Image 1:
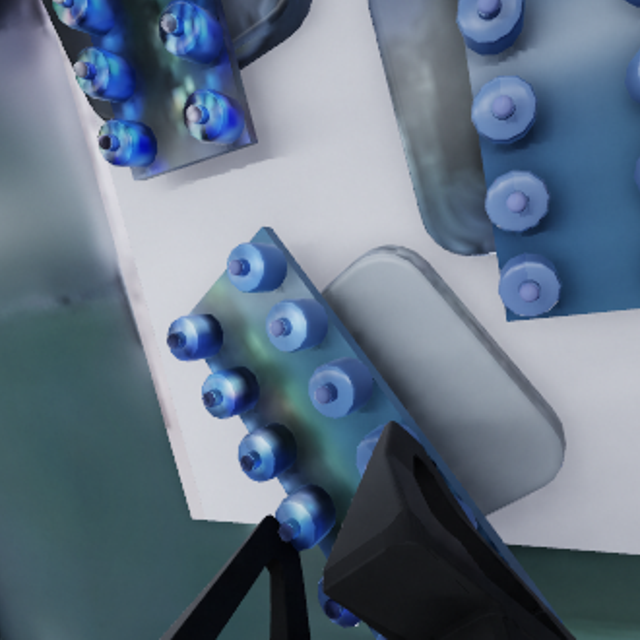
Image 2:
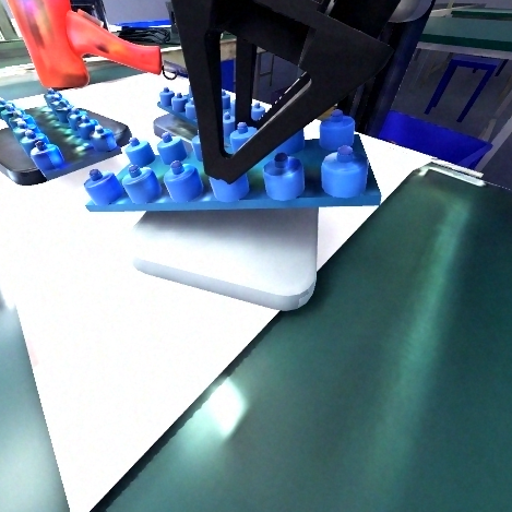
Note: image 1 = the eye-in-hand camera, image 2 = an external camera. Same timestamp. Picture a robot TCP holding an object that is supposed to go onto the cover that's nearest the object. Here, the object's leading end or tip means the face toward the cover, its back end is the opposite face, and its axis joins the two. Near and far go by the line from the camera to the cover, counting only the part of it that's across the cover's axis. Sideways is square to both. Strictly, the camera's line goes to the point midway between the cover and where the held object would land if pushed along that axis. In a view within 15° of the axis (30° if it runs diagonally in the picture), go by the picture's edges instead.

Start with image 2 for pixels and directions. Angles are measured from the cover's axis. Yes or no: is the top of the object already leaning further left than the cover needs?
yes
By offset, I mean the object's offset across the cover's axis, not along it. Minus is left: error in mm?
-8 mm
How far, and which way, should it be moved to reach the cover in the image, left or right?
8 mm right
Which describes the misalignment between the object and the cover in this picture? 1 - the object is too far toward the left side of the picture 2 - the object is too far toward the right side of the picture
1
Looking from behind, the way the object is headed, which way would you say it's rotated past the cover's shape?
Counterclockwise.
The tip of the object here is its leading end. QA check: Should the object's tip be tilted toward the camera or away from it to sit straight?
The tip should be tilted 4° away from the camera.
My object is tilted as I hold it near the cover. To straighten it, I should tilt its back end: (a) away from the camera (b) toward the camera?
b
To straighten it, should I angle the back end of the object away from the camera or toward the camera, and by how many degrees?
Toward the camera, 4 degrees
